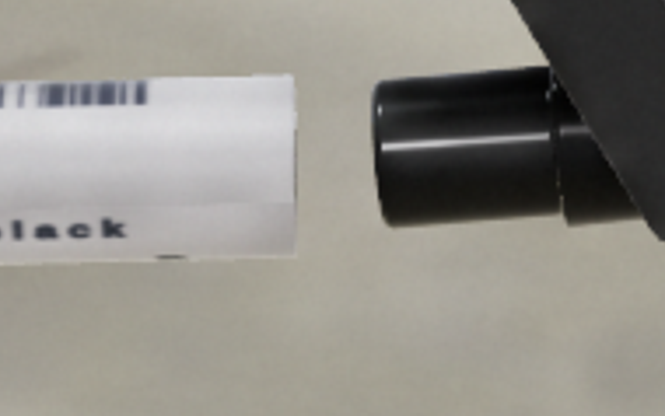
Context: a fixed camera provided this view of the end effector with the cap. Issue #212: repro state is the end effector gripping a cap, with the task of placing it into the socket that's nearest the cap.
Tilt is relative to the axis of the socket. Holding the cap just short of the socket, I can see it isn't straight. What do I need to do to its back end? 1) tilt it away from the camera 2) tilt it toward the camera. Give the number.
1
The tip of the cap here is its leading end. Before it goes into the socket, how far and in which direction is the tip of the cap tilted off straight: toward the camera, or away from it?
5.4° away from the camera
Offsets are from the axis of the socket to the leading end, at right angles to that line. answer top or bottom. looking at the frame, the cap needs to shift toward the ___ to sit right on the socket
bottom
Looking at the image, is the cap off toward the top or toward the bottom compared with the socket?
It's off toward the top of the image.
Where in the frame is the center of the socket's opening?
(295, 166)
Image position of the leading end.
(379, 155)
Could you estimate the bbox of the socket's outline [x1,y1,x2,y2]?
[294, 88, 297, 244]
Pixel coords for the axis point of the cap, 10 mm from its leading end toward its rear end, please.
(507, 144)
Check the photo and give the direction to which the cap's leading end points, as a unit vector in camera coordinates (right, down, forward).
[-0.98, 0.07, 0.16]
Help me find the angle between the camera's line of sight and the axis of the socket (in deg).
89.5
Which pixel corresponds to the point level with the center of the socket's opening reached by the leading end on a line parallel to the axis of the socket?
(296, 157)
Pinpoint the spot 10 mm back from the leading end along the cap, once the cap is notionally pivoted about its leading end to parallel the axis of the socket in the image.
(507, 152)
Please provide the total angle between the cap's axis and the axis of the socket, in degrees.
6.4
